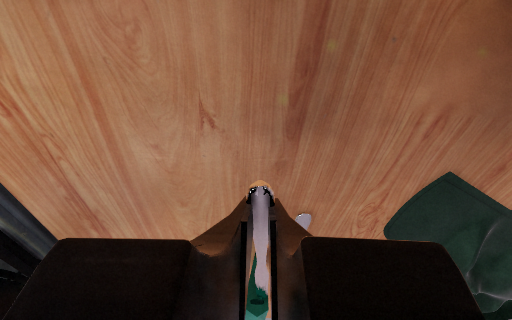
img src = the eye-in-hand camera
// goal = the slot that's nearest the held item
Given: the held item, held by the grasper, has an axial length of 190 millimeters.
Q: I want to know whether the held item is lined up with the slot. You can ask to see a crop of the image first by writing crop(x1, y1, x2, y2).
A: crop(220, 220, 320, 320)
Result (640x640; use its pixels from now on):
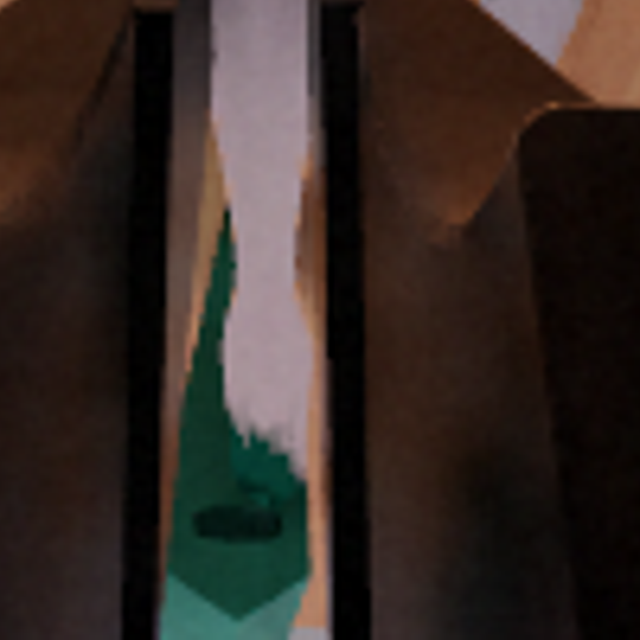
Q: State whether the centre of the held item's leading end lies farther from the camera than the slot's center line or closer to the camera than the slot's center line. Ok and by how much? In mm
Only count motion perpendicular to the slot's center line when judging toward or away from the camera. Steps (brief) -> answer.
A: Leading end at (269, 504), slot at (237, 524)
Gap along the axis ≈ 3.5 mm
Pushed straight in, it lands at (267, 511)
Its miss has a component of 22.7 px farther from the camera
Scale that way ≈ 6.68 px/mm
Offset = 22.7 / 6.68 = 3.4 mm
Final answer: Farther, 3.4 mm
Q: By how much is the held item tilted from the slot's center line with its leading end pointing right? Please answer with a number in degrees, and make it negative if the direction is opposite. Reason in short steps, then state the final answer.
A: Leading end at (269, 504)
50 mm back along its center line: (269, 400)
If it were straight, that would be at (302, 387)
The difference has a component of 29.4 px left
At about 7.25 px/mm, that's 29.4 / 7.25 = 4.1 mm
Its back end leans asin(4.1 / 50) = 5° that way, so its leading end points right
Final answer: 5
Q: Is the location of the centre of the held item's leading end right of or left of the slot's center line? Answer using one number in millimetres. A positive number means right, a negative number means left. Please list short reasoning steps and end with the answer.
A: Leading end at (269, 504), slot at (237, 524)
Gap along the axis ≈ 3.5 mm
Pushed straight in, it lands at (267, 511)
Its miss has a component of 25.8 px right
Scale that way ≈ 6.21 px/mm
Offset = 25.8 / 6.21 = 4.2 mm
Final answer: 4.2
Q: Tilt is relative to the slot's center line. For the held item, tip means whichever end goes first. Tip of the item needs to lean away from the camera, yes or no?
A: No
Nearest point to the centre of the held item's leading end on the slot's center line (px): (239, 517)
